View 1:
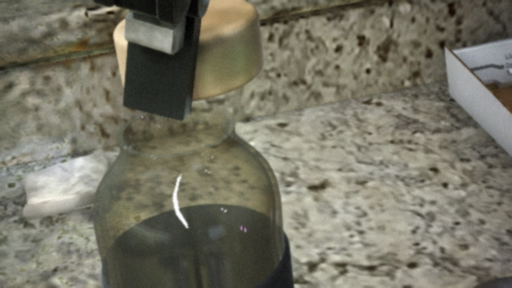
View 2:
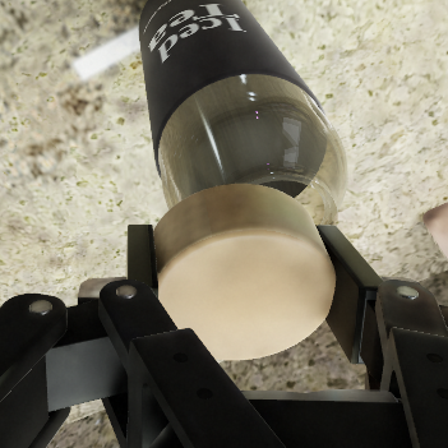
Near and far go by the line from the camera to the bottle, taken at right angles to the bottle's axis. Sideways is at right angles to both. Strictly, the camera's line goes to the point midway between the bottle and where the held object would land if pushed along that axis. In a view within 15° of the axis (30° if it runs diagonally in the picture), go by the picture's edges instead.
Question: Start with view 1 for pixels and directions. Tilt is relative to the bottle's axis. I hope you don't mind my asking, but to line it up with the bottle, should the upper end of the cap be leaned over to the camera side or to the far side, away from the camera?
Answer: Camera side
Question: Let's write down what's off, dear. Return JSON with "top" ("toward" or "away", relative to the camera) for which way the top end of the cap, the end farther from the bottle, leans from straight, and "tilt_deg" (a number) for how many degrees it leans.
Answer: {"top": "away", "tilt_deg": 2}
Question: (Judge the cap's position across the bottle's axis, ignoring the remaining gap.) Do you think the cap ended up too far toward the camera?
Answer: No
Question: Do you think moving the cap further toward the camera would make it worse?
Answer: No
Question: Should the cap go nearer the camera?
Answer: Yes
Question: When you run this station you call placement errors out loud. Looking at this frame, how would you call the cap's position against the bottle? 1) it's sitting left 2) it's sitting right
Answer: 2
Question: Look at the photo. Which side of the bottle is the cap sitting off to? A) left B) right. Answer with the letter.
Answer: B
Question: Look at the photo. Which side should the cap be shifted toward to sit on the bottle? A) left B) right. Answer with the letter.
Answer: A
